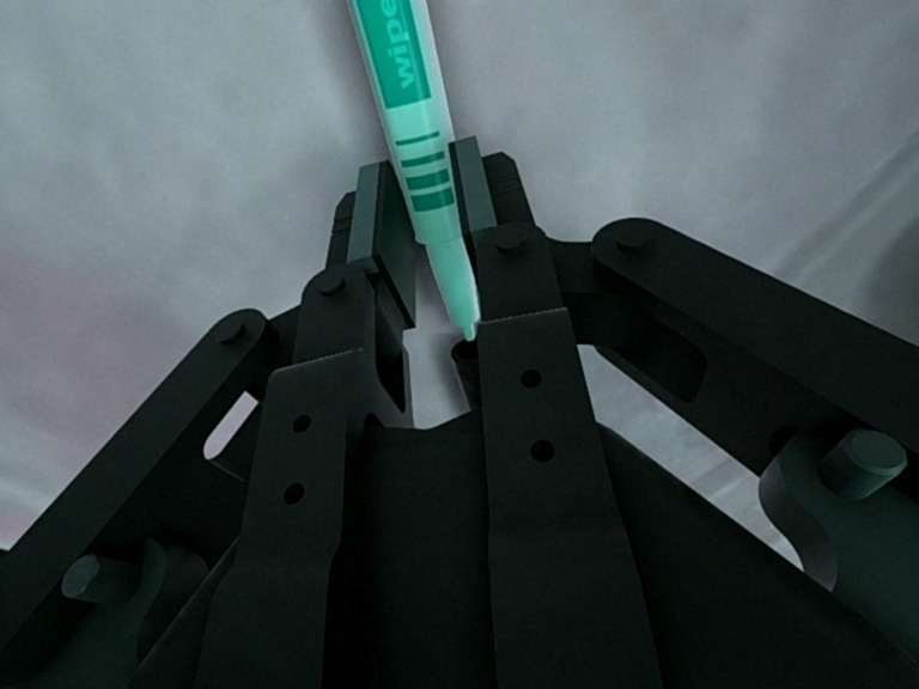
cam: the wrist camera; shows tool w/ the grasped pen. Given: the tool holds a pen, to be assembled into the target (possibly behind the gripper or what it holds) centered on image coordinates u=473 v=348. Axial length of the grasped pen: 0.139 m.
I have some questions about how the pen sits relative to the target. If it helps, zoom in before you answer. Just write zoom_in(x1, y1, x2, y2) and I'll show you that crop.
zoom_in(400, 240, 570, 410)
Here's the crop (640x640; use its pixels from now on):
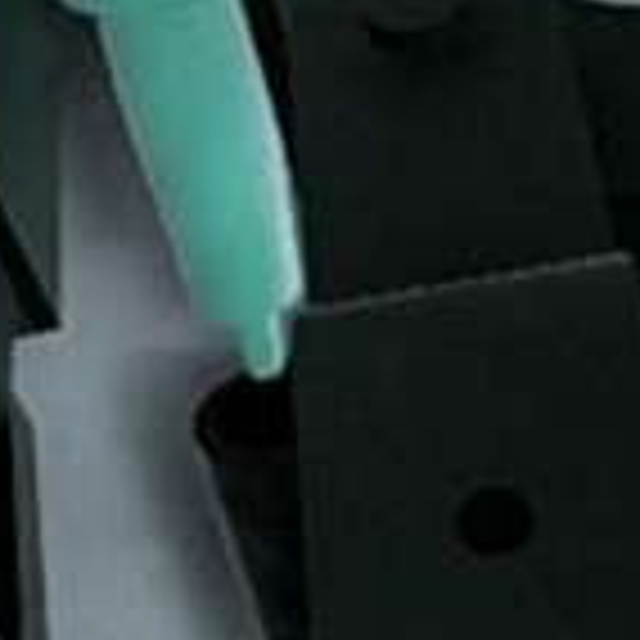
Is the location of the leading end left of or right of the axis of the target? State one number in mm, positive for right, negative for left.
-0.3
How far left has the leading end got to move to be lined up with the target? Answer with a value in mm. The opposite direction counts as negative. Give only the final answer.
-0.3
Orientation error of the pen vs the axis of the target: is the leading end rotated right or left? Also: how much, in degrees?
0°
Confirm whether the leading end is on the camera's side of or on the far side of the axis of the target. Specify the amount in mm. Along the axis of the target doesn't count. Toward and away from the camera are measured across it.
Camera's side, 2.1 mm
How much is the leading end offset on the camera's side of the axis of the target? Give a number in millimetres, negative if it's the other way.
+2.1
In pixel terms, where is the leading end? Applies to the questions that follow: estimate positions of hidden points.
(267, 373)
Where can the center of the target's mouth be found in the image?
(279, 407)
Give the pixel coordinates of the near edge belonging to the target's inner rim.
(289, 446)
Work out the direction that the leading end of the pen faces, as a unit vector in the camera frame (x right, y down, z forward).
[0.21, 0.81, 0.55]
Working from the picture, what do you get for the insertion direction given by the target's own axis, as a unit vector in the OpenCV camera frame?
[0.22, 0.81, 0.54]
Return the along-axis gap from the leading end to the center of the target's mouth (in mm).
5.1 mm
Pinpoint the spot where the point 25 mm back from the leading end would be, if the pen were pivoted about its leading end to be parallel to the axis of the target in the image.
(200, 110)
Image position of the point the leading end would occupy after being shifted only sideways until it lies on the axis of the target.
(267, 360)
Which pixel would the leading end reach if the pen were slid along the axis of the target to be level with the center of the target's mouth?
(279, 421)
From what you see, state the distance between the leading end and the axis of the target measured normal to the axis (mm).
2.1 mm
